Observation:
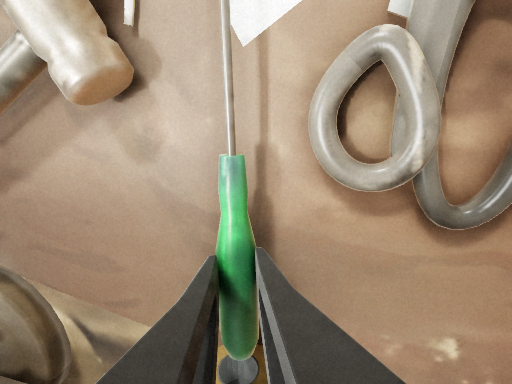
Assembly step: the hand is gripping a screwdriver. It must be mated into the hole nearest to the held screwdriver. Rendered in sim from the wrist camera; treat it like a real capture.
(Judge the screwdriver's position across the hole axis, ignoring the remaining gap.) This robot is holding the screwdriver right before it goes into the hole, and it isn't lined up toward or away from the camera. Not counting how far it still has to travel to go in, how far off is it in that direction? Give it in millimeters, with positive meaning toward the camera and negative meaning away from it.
-2.4 mm

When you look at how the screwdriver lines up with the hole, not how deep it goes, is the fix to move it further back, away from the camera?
No

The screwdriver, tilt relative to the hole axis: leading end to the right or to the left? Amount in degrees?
0°

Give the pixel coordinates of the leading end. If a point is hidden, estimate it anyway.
[240, 350]

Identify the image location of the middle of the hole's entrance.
[238, 369]

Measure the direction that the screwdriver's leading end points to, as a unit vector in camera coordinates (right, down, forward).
[0.02, 0.96, 0.28]

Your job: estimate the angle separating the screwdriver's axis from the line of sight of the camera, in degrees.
44°

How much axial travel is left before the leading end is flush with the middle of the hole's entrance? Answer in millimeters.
7.9 mm

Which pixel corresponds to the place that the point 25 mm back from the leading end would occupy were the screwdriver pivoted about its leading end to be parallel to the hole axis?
[238, 304]

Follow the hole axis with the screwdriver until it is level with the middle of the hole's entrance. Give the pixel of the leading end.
[241, 364]
